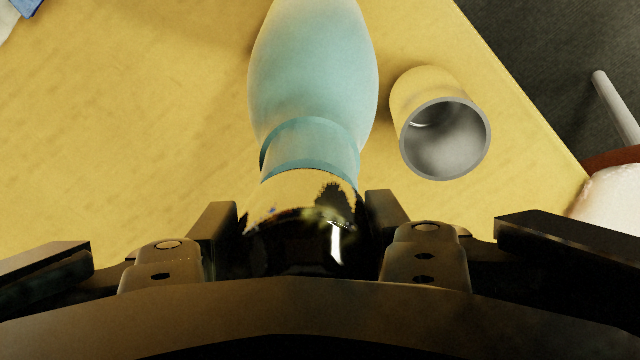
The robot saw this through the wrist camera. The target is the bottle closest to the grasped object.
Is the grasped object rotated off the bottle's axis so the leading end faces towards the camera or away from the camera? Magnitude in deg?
Away, 9°
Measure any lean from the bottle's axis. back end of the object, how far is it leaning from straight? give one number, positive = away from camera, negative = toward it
-9°
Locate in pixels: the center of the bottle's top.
(307, 206)
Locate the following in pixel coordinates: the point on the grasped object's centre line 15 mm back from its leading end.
(304, 250)
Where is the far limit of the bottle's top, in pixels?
(305, 250)
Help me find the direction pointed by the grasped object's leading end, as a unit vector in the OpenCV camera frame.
[0.00, -0.31, 0.95]
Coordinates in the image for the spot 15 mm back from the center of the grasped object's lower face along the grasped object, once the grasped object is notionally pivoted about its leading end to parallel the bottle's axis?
(304, 257)
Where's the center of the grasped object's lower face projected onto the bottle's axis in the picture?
(306, 228)
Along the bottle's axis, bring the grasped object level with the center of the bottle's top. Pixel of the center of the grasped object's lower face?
(306, 205)
